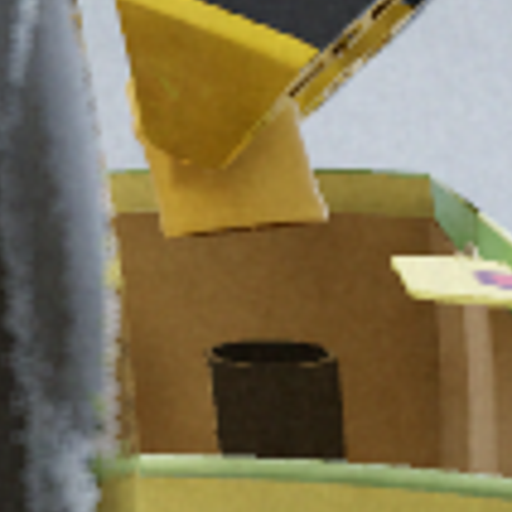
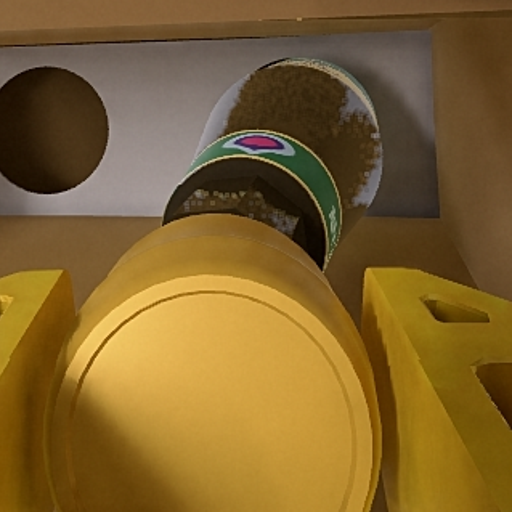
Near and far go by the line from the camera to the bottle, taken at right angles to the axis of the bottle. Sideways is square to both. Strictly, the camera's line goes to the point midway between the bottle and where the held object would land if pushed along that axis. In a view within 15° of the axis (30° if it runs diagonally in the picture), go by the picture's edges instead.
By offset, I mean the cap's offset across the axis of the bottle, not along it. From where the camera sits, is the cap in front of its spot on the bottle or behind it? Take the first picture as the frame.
behind

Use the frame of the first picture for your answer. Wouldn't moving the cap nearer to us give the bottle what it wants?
Yes

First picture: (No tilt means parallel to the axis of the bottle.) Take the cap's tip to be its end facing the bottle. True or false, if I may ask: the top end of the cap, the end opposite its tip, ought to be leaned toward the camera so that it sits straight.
True

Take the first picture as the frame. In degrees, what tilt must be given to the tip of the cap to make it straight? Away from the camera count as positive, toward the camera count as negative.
+9.9°

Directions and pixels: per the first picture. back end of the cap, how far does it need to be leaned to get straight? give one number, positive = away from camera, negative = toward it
-9.9°

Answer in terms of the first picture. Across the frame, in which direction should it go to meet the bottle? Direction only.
right

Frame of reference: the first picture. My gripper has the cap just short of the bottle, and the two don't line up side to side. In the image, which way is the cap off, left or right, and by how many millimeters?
Left, 1 mm

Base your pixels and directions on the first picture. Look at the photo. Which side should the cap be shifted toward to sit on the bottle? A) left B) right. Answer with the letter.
B

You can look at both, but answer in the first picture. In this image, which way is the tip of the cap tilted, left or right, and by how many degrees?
Right, 6.2 degrees

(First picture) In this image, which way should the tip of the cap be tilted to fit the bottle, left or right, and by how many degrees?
Left, 6.2 degrees
